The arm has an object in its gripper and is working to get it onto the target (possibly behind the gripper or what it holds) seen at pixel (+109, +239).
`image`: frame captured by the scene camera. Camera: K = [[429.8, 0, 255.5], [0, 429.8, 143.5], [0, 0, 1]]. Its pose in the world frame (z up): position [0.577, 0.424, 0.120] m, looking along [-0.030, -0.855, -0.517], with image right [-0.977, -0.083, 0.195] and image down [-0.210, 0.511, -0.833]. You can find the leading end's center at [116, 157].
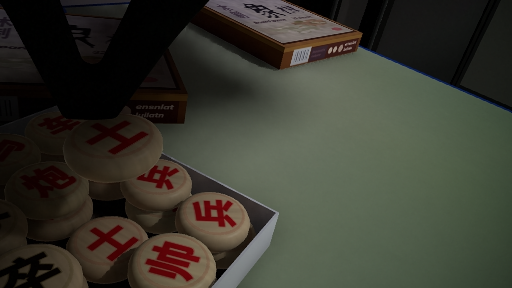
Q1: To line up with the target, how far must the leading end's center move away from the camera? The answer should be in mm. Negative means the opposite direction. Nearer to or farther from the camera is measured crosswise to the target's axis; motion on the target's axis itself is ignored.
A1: 2.2

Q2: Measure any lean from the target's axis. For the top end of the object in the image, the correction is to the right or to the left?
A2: right

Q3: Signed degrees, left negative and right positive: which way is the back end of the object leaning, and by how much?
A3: -7.5°

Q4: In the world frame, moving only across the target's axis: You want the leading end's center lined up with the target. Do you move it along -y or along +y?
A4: -y

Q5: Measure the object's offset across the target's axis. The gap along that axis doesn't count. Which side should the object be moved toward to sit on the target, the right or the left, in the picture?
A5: left

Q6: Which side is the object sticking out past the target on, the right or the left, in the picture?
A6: right

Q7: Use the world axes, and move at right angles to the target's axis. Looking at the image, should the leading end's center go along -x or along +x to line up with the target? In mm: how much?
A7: +x, 2.0 mm

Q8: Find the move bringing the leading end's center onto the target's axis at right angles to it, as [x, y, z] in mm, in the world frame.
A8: [2.0, -1.7, 0.0]

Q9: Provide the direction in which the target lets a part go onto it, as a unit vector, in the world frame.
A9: [0.00, 0.00, -1.00]

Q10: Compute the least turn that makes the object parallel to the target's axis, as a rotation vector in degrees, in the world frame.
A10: [4, -6, 0]
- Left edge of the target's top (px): [68, 241]
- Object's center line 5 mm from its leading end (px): [114, 143]
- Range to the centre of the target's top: 15.5 cm
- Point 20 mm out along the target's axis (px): [110, 192]
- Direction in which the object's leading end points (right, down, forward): [-0.08, 0.81, 0.58]
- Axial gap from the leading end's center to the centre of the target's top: 35.1 mm
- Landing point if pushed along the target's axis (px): [113, 244]
